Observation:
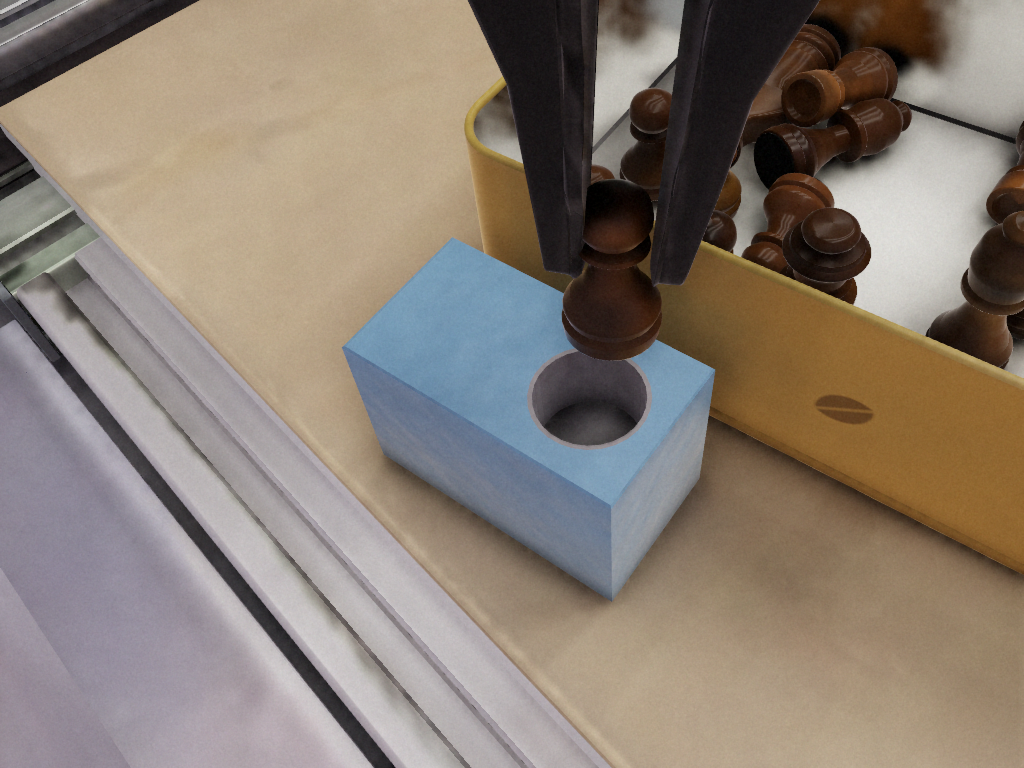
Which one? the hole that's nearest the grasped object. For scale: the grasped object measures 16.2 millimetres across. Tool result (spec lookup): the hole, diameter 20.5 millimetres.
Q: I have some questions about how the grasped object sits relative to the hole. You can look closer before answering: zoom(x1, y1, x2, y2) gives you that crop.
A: zoom(430, 150, 830, 550)
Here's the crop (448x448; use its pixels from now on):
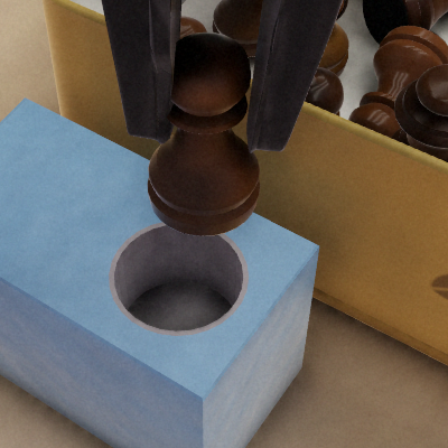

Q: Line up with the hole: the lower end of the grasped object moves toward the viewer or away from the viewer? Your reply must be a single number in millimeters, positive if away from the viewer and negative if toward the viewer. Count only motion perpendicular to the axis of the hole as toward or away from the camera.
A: -1

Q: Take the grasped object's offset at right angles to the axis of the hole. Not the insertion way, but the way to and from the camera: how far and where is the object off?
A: 1 mm too far from the camera

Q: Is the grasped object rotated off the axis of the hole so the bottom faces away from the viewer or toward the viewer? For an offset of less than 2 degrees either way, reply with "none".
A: toward

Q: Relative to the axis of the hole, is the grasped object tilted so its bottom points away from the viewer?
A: no

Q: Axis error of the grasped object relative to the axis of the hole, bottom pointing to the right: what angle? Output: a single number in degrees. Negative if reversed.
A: -1

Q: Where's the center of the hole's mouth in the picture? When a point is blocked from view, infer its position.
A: [178, 275]

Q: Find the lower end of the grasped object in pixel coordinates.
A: [203, 200]

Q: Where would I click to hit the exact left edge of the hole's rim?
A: [113, 277]

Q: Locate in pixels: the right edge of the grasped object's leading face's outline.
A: [257, 199]

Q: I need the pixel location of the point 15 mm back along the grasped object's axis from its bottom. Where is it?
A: [204, 123]

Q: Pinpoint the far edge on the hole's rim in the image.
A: [177, 224]

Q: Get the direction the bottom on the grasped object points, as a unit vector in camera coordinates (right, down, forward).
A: [0.06, 0.66, 0.75]

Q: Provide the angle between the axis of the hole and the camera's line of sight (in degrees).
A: 34 degrees

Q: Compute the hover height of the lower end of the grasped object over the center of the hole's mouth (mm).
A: 17 mm

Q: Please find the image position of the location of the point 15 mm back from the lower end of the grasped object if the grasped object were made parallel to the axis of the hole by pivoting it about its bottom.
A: [202, 132]

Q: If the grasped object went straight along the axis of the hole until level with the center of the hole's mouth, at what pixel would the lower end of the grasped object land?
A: [203, 267]
